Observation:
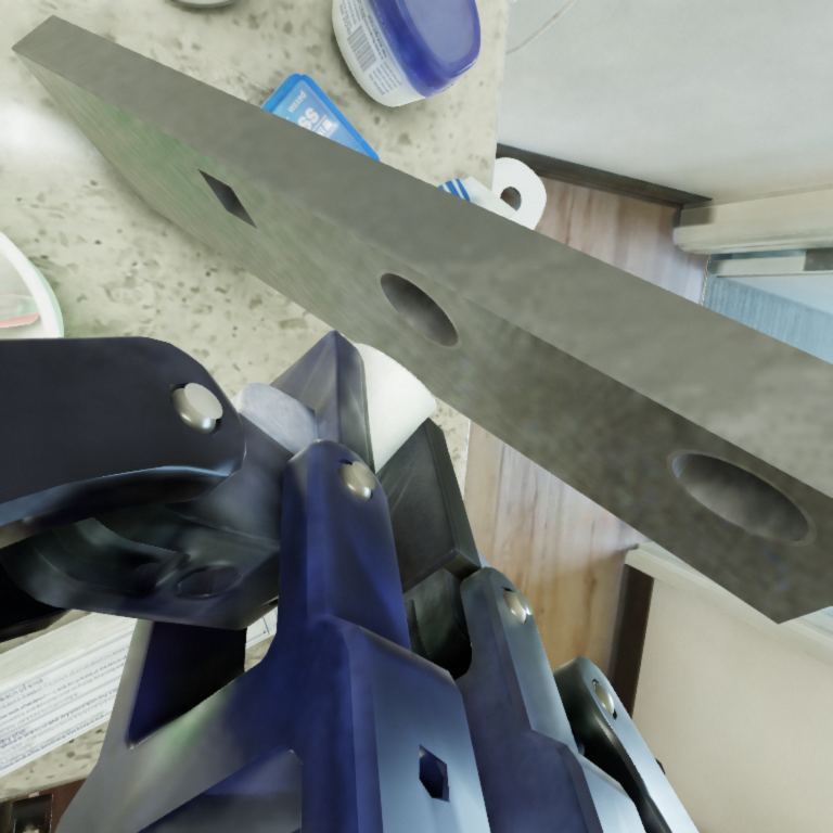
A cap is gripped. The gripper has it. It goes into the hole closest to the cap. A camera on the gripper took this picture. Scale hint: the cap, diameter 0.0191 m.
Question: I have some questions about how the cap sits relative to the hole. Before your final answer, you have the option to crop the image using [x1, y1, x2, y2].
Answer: [330, 180, 620, 470]
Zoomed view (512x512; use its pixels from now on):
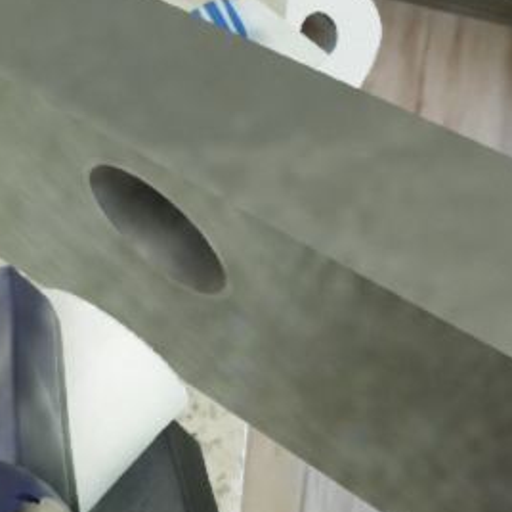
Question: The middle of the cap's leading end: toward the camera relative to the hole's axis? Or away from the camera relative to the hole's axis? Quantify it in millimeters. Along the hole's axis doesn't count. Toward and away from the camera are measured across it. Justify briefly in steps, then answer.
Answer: Leading end at (116, 344), hole at (156, 232)
Gap along the axis ≈ 14.1 mm
Pushed straight in, it lands at (201, 248)
Its miss has a component of 19.2 px toward the camera
Scale that way ≈ 3.15 px/mm
Offset = 19.2 / 3.15 = 6.1 mm
=> 6.1 mm toward
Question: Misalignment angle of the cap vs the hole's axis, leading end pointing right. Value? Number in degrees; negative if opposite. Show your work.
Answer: Leading end at (116, 344)
10 mm back along its center line: (58, 421)
If it were straight, that would be at (52, 416)
The difference has a component of 7.3 px right
At about 9.83 px/mm, that's 7.3 / 9.83 = 0.7 mm
Its back end leans asin(0.7 / 10) = 4° that way, so its leading end points left
=> -4
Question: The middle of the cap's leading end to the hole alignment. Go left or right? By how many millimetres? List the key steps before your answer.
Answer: Leading end at (116, 344), hole at (156, 232)
Gap along the axis ≈ 14.1 mm
Pushed straight in, it lands at (201, 248)
Its miss has a component of 44.6 px right
Scale that way ≈ 9.19 px/mm
Offset = 44.6 / 9.19 = 4.9 mm
=> 4.9 mm left
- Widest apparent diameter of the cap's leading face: 184 px
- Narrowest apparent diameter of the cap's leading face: 39 px
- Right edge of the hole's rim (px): (221, 292)
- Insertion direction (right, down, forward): [0.64, -0.74, 0.20]
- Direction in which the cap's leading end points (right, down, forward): [0.59, -0.79, 0.18]
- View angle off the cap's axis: 78°
